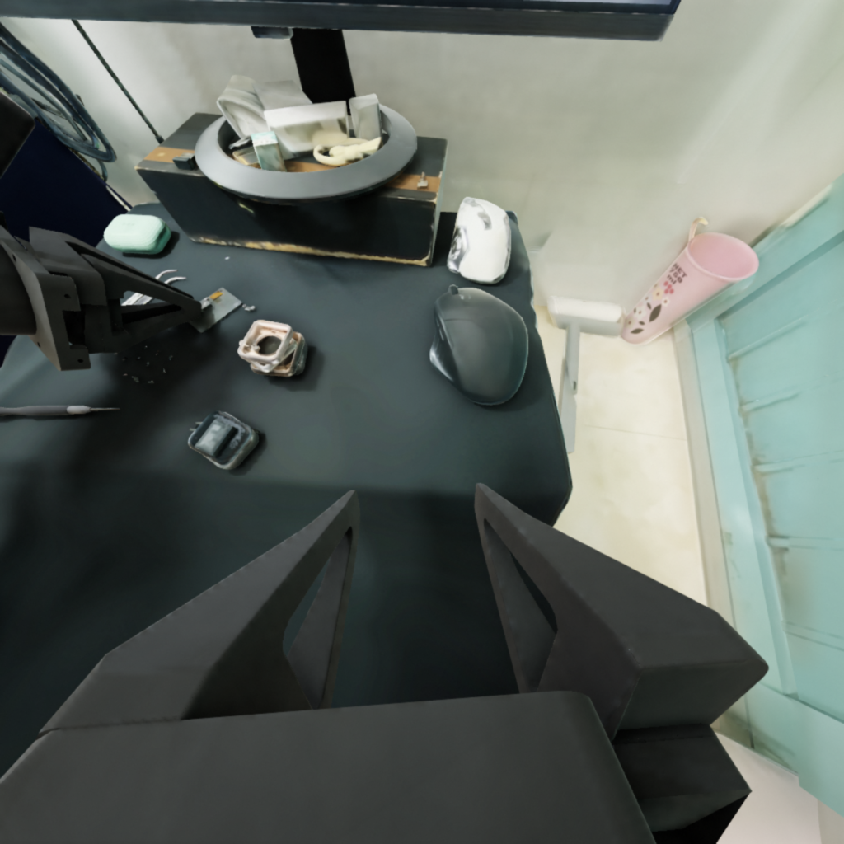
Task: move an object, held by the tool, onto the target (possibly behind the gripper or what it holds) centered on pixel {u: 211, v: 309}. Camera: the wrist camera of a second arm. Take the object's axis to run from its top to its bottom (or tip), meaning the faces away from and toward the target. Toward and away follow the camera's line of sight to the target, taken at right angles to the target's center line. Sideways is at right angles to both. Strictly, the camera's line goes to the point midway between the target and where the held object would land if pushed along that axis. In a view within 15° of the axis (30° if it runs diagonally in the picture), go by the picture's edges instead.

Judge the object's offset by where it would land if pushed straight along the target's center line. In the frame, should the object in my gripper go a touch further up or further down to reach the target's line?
up
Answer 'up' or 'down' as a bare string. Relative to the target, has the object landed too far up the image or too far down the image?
down
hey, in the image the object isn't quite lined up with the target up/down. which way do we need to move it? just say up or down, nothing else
up
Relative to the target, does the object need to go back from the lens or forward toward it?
Forward toward the lens, 5 mm.
